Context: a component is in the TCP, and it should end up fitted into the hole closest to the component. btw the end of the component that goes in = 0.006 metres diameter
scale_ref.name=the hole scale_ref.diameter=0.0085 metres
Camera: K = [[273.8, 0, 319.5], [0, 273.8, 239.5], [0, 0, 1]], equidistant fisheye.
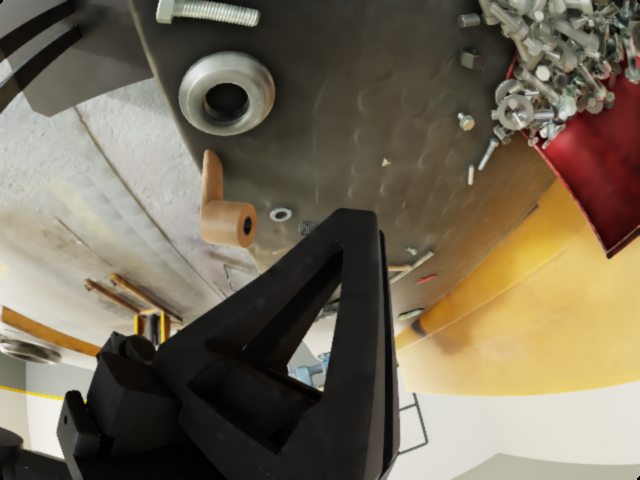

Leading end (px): (302, 228)
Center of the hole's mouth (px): (247, 225)
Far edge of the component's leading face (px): (306, 228)
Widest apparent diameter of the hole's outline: 17 px
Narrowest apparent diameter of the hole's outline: 7 px
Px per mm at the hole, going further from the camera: 0.8
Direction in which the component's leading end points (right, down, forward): [-0.85, -0.10, 0.52]
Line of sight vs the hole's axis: 65.1°
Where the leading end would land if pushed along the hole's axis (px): (225, 219)

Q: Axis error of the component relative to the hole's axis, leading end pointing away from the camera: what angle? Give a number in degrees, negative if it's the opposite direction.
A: 21.6

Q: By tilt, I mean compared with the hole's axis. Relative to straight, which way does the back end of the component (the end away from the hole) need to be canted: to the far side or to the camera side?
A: Far side

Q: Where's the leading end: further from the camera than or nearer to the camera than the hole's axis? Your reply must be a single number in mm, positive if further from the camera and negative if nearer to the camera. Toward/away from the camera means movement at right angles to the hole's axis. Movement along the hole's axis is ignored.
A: -23.0

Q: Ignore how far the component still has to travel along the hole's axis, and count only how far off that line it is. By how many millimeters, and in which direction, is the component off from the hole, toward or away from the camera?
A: 23.0 mm toward the camera
